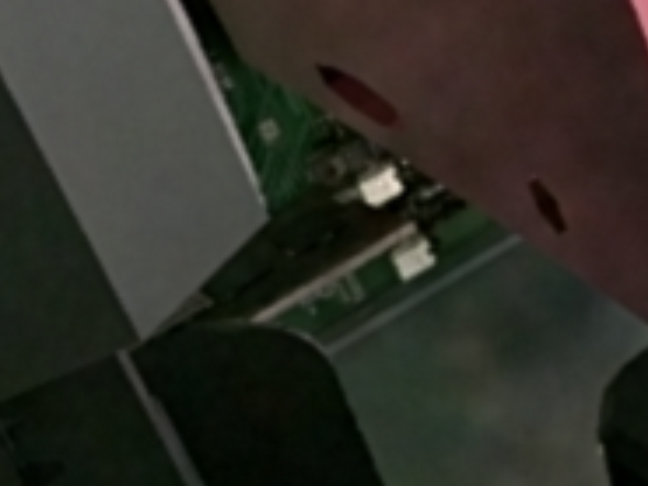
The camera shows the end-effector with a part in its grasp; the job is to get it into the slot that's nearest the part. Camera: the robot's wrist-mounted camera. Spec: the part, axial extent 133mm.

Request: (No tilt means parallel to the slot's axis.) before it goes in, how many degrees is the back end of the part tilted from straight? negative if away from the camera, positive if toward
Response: +8°
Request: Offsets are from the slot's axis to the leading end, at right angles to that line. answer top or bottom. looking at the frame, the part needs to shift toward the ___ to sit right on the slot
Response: top
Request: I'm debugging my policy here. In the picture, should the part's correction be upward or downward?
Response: Upward
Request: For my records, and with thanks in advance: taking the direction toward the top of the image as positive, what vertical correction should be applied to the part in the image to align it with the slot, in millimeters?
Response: +15 mm
